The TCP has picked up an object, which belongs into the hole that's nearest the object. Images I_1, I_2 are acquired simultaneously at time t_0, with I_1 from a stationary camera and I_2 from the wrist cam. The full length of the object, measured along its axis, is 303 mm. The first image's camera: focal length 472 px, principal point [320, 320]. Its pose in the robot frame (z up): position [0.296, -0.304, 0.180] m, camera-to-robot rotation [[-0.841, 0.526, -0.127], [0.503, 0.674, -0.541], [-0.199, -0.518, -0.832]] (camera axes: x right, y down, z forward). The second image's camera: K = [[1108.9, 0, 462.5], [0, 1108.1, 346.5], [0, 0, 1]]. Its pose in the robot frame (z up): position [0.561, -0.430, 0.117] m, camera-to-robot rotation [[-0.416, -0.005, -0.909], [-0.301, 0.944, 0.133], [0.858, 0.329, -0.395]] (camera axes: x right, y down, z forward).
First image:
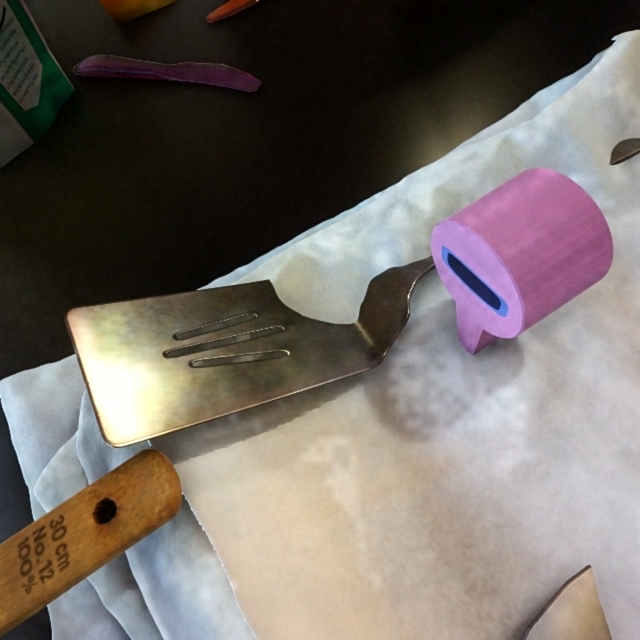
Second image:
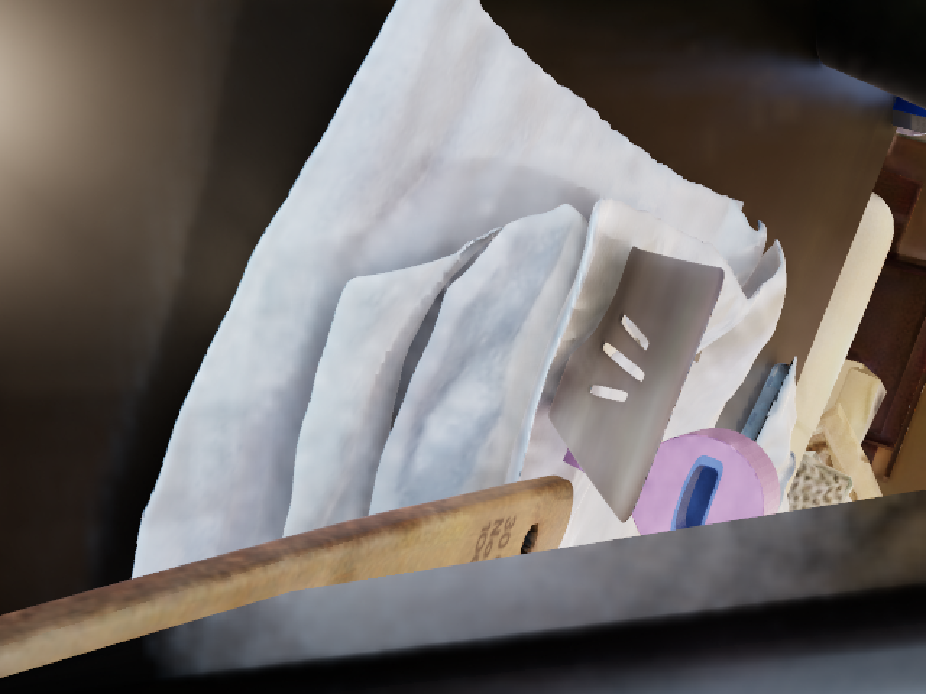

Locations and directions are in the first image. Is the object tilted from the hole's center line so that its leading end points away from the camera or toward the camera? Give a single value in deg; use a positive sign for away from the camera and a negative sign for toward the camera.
-1.6

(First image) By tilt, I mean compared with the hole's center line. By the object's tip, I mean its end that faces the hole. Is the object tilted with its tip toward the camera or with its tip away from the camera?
It's tilted 1.6° with its tip toward the camera.

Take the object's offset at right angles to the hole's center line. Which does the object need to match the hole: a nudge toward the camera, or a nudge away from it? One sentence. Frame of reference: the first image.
It needs a nudge toward the camera.

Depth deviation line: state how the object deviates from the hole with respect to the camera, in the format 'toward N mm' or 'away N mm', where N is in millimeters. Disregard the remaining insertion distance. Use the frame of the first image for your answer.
away 10 mm

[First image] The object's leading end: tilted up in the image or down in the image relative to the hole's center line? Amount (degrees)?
Up, 0.9°
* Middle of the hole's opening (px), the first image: [472, 281]
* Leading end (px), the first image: [173, 473]
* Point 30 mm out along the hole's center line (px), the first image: [388, 335]
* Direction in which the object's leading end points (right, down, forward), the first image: [0.83, -0.54, 0.10]
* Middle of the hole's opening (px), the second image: [694, 501]
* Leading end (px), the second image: [553, 522]
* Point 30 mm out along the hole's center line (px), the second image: [669, 515]
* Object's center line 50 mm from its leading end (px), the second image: [446, 559]
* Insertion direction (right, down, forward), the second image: [0.42, 0.00, 0.91]
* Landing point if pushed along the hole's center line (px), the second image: [671, 474]
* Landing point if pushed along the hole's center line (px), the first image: [459, 288]
